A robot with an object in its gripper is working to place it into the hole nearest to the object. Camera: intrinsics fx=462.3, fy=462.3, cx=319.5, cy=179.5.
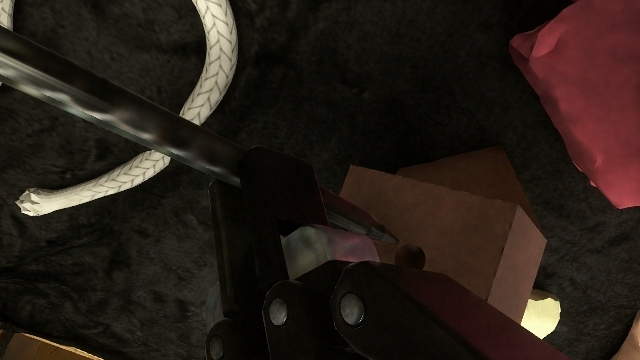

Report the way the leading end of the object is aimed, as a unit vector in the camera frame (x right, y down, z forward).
[0.74, 0.38, 0.56]

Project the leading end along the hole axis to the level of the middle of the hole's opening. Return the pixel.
(414, 250)

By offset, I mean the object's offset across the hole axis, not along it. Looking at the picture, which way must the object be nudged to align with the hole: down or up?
Down

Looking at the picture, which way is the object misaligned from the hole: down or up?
Up

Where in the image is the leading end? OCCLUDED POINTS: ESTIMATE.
(397, 242)

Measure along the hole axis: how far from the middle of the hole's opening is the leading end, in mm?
15.7 mm

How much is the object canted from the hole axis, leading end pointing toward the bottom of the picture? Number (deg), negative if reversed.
0

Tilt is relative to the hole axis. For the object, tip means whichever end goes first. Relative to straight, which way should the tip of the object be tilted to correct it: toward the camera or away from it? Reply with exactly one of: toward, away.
away

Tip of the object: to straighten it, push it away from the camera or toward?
Away

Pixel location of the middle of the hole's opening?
(409, 260)

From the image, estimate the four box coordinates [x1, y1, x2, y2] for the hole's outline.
[394, 243, 425, 276]
